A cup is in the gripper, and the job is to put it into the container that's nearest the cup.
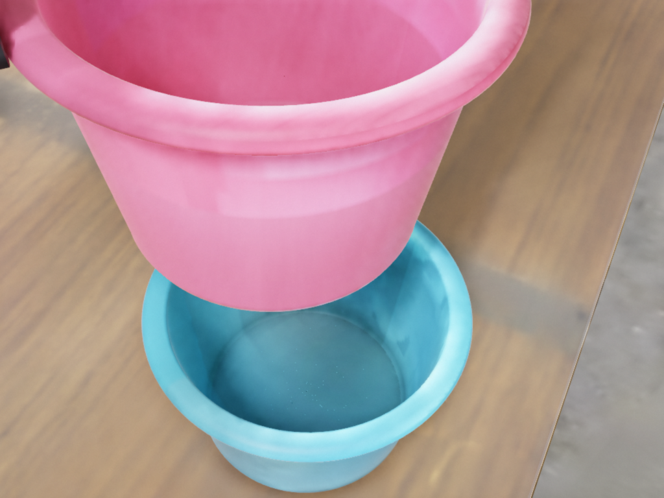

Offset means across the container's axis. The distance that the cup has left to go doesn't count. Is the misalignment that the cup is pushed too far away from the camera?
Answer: No
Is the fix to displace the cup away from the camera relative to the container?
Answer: Yes
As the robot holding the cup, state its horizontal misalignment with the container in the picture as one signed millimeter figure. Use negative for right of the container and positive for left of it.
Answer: +7 mm
